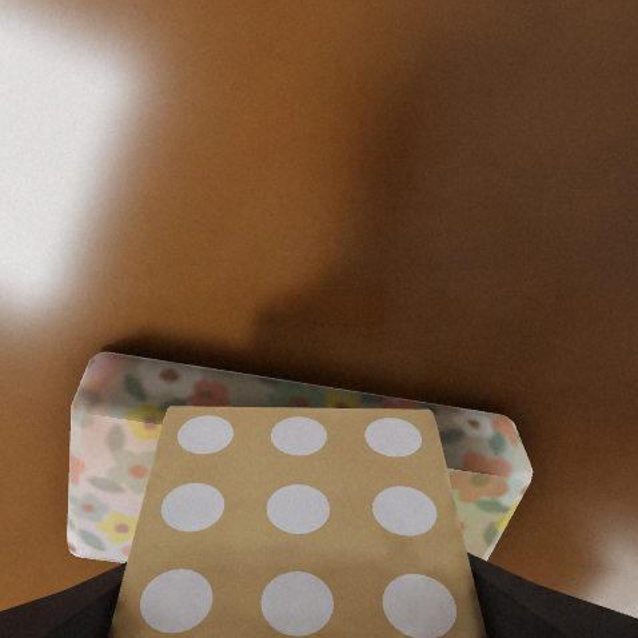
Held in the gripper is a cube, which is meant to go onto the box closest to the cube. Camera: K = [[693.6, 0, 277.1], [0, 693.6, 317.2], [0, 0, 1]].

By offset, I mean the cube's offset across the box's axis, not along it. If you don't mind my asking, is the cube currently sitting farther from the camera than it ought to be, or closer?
closer
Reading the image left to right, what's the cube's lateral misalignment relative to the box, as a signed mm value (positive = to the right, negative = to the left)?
+2 mm
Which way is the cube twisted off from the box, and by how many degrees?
Counterclockwise, 11°
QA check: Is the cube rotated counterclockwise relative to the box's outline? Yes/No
Yes
